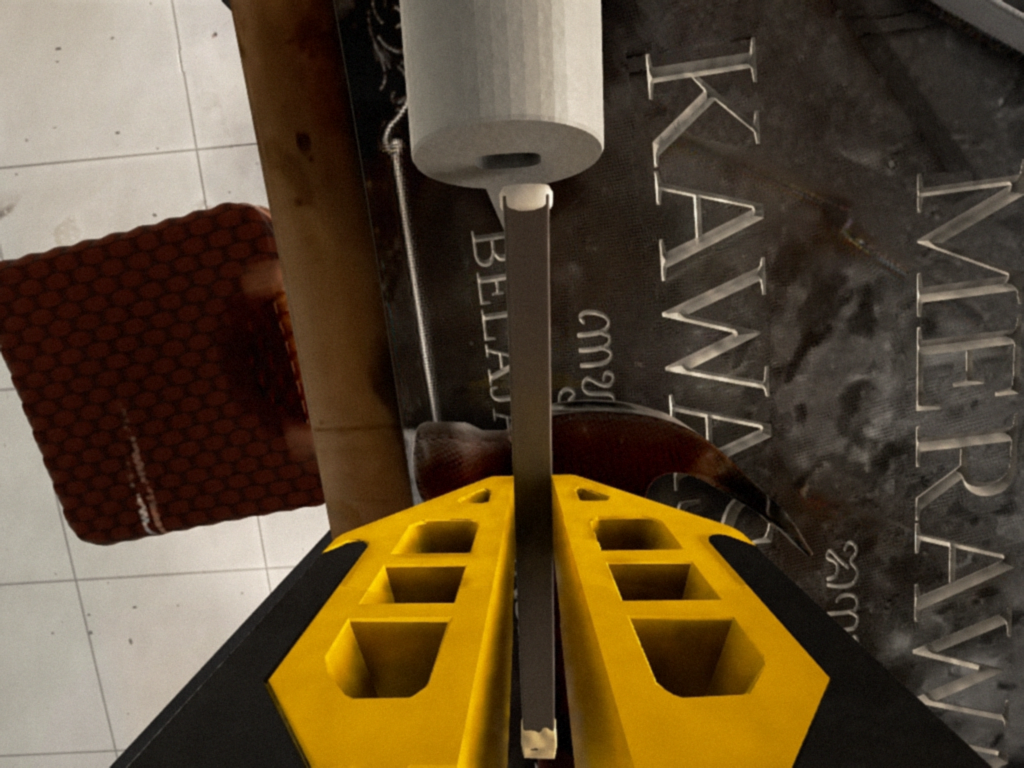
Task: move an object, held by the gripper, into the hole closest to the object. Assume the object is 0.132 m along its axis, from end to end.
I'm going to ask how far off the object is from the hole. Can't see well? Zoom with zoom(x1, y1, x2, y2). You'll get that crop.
zoom(390, 90, 690, 390)
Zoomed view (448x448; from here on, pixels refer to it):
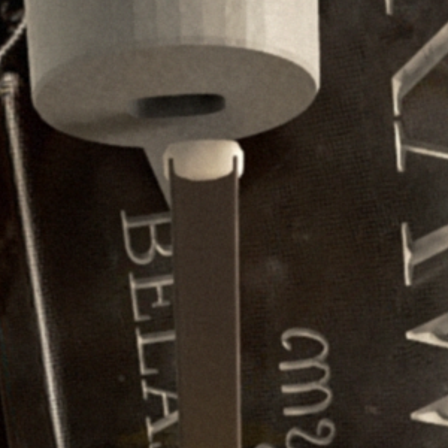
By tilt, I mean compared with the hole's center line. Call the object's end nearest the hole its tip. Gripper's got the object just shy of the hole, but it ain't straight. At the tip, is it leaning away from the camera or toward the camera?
Toward
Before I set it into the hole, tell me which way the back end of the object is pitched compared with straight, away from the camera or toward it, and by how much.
Away from the camera by 6.1°
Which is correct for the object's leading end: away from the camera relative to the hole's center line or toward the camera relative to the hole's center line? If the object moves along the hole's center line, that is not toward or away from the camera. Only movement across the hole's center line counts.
away
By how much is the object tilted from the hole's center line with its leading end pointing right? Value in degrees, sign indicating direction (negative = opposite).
+1.1
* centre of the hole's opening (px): (176, 106)
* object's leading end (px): (202, 142)
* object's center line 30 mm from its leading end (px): (208, 392)
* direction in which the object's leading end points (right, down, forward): [-0.03, -0.97, -0.24]
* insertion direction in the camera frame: [-0.05, -0.99, -0.14]
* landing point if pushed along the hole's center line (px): (201, 109)
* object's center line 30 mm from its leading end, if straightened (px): (213, 395)
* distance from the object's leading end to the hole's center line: 3.3 mm
